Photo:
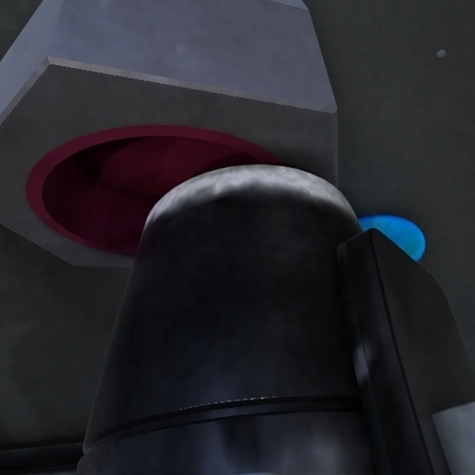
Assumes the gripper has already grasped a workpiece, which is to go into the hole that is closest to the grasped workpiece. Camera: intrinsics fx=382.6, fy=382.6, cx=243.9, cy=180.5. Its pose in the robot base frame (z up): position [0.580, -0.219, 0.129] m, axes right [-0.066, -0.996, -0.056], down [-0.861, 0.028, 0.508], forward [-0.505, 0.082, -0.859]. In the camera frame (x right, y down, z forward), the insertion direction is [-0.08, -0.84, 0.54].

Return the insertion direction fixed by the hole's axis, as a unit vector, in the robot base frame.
[0.46, 0.10, -0.88]
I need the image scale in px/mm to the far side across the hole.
2.0
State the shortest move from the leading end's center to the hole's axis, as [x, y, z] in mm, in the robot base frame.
[1.9, 19.2, 3.2]
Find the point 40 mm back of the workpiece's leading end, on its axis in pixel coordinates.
[264, 426]
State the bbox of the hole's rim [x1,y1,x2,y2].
[42, 136, 283, 254]
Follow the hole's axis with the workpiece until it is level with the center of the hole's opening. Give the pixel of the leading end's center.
[247, 207]
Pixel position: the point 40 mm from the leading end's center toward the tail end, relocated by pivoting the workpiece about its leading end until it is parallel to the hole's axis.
[269, 430]
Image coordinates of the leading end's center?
[250, 235]
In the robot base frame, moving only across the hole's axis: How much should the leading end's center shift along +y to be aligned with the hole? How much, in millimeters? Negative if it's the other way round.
19.2
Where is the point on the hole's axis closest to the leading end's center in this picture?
[168, 239]
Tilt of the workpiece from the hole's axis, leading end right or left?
Right
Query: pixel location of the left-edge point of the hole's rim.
[49, 214]
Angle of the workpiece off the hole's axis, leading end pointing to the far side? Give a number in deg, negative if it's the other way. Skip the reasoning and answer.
10
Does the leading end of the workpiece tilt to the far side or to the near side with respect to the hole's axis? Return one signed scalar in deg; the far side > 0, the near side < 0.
10
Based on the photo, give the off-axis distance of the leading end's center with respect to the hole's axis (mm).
19.5 mm
